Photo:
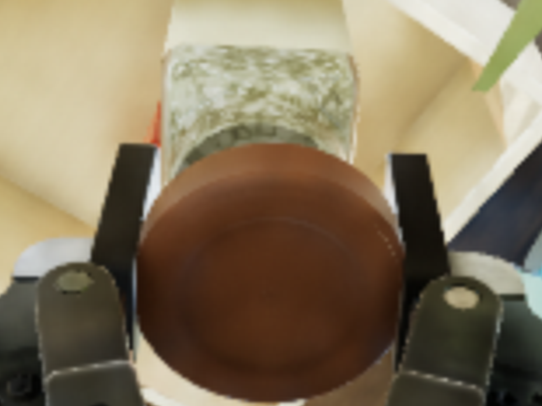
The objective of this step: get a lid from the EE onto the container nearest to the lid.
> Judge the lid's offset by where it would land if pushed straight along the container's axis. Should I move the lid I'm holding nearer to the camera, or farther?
I should move it farther.

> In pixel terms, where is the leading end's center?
[270, 258]

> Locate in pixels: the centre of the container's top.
[257, 205]

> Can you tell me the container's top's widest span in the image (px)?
189 px

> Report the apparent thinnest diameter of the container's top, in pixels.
163 px

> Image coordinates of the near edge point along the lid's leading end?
[270, 139]

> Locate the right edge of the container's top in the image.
[353, 205]

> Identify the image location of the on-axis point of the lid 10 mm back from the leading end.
[270, 293]

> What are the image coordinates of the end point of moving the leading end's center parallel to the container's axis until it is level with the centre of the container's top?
[269, 179]

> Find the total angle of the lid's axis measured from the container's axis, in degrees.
1°
